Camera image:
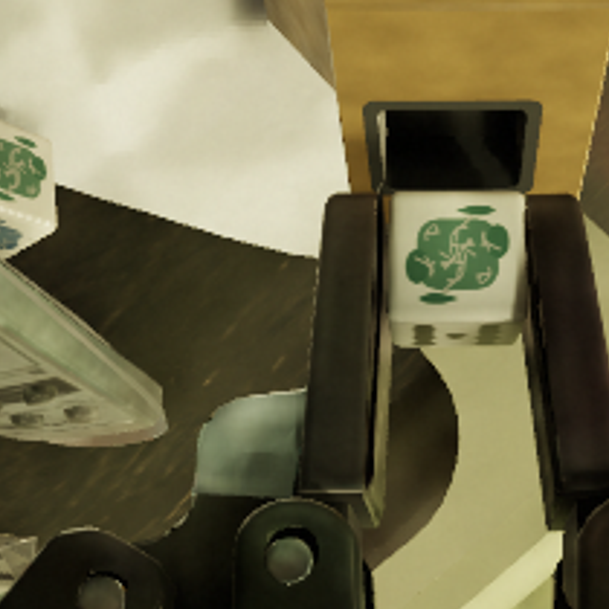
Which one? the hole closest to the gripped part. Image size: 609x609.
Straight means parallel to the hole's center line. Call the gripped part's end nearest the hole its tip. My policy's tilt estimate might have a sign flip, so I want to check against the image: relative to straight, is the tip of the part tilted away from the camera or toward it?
The tip is tilted toward the camera.
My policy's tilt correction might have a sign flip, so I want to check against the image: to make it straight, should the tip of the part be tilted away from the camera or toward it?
The tip should be tilted away from the camera.
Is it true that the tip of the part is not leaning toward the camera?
No
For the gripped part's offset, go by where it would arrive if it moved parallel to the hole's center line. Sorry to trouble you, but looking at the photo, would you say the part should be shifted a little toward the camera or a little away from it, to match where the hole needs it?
away
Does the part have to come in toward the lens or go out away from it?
out
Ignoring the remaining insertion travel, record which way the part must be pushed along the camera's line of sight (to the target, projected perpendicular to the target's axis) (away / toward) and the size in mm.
Away, 6.0 mm
